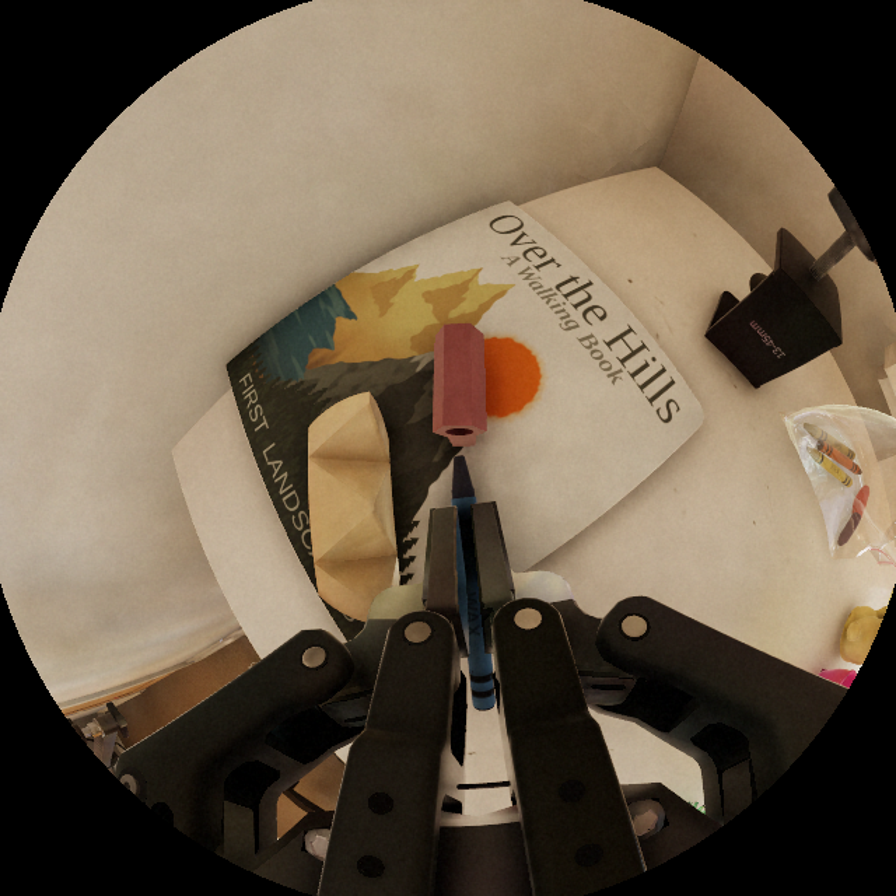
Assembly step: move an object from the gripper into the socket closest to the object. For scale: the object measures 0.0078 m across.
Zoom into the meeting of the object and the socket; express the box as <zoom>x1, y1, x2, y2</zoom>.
<zoom>410, 400, 570, 560</zoom>
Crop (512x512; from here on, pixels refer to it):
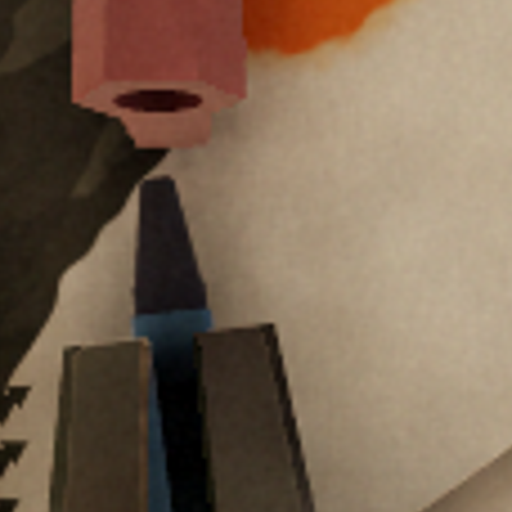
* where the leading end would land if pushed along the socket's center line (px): (156, 105)
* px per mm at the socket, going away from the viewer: 2.6
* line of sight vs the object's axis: 81°
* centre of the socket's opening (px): (158, 101)
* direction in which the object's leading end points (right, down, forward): [-0.10, -0.98, 0.19]
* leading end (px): (156, 178)
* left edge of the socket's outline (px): (112, 101)
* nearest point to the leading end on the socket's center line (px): (158, 175)
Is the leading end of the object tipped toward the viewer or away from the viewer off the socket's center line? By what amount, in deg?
toward, 1°
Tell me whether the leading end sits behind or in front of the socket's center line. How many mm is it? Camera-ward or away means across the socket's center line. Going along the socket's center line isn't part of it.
behind, 1.7 mm
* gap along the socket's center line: 7.3 mm
